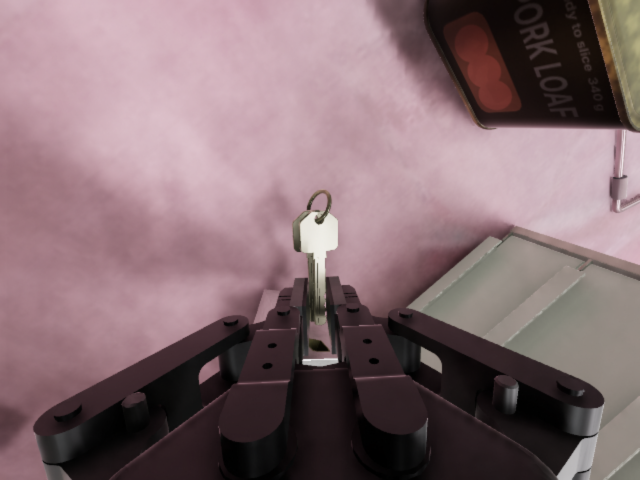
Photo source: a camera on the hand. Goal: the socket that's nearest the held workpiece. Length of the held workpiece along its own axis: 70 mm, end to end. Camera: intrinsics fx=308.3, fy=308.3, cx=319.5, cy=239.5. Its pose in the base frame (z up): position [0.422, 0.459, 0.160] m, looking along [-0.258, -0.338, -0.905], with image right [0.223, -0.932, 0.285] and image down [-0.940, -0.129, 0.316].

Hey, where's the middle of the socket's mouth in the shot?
[316, 344]
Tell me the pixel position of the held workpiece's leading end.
[317, 323]
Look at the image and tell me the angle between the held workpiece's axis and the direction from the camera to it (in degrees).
62
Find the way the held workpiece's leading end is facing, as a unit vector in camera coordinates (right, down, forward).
[0.02, 0.97, 0.23]
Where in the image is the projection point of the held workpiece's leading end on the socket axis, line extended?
[318, 337]
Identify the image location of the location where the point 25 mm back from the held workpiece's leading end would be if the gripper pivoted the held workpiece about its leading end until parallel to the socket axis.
[333, 281]
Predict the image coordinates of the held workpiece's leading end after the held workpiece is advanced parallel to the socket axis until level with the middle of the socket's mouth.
[315, 330]
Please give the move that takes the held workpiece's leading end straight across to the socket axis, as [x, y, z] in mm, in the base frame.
[0.3, 3.3, 12.9]
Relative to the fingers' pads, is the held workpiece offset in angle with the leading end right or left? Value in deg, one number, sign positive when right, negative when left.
-1
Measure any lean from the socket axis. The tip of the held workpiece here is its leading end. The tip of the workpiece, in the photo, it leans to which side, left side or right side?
right
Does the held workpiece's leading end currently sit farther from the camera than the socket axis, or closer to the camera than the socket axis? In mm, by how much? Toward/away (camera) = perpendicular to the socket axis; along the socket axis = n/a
13.0 mm farther
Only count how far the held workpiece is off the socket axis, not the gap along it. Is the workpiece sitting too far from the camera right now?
Yes
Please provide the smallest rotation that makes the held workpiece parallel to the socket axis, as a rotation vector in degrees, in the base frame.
[-1, -6, -19]
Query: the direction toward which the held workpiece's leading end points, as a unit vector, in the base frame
[-0.97, -0.23, 0.11]
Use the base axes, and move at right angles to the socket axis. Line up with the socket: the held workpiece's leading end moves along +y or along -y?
+y
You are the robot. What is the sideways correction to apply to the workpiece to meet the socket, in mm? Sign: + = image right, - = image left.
+3.0 mm
